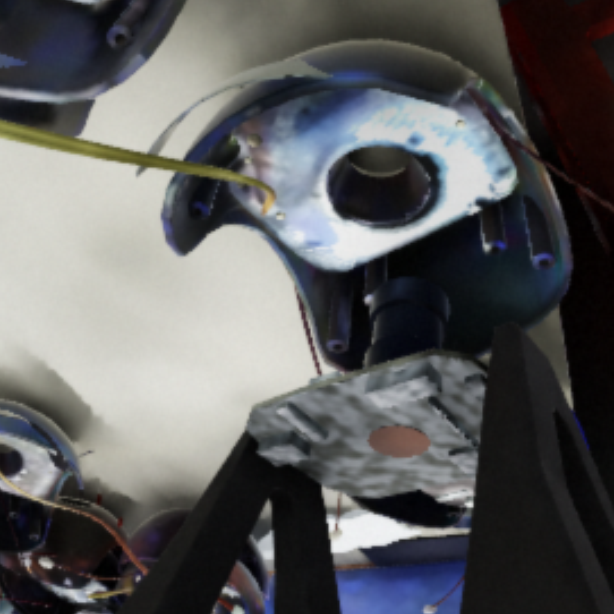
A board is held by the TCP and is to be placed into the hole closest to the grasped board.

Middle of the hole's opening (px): (377, 188)
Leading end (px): (410, 302)
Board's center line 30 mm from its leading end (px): (400, 425)
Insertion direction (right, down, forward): [0.04, -0.77, 0.63]
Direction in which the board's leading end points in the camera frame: [0.09, -0.75, 0.65]
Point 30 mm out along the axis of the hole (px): (371, 286)
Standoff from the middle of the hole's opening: 27.2 mm
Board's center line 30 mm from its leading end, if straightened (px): (409, 428)
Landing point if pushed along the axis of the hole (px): (410, 214)
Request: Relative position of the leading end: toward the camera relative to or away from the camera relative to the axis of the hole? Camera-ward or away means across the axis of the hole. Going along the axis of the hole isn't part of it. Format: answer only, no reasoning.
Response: Away
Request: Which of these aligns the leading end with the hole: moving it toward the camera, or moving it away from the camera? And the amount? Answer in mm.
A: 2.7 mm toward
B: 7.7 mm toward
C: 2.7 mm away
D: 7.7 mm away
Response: B
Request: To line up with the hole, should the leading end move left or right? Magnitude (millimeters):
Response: Left, 7.9 mm
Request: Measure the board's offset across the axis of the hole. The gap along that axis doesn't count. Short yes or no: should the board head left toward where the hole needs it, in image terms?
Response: Yes
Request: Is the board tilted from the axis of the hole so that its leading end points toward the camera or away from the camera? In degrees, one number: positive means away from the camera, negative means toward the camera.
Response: 1.7
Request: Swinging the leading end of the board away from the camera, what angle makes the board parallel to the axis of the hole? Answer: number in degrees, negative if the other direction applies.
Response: -1.7
